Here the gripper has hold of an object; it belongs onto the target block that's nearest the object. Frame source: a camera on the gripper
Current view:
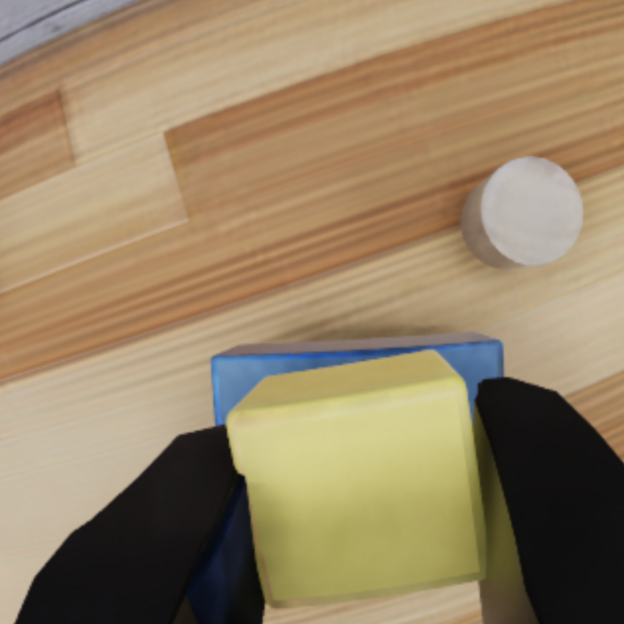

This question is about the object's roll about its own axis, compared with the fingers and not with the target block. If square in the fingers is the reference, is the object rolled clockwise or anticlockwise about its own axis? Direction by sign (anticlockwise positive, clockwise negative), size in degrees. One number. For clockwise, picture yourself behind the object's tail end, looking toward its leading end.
7
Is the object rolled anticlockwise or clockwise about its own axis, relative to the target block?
anticlockwise
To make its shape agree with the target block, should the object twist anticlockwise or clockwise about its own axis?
clockwise
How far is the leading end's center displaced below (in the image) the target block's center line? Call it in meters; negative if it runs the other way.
0.0004
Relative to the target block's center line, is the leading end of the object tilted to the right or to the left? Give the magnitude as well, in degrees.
1 deg right
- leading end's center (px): [362, 443]
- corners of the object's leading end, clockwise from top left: [262, 376], [436, 347], [459, 503], [291, 529]
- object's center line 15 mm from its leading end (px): [362, 470]
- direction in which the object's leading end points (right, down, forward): [0.05, 0.08, 1.00]
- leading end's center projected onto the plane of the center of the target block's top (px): [362, 421]
